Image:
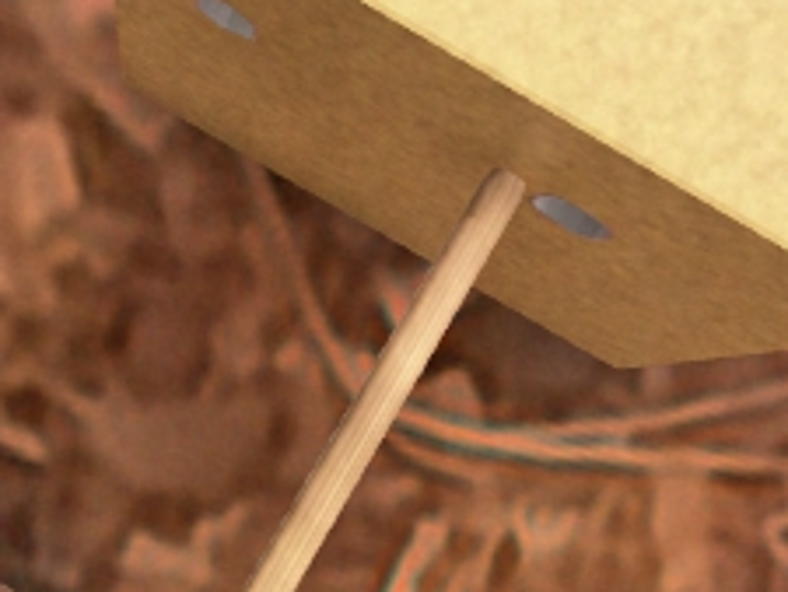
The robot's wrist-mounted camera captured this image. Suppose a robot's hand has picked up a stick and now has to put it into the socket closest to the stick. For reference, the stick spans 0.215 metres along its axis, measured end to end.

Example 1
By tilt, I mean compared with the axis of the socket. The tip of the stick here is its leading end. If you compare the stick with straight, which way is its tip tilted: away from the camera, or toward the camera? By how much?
Away from the camera, 4 degrees
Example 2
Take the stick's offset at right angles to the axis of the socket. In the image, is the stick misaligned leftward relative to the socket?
Yes
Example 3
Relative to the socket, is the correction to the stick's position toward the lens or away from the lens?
Away from the lens
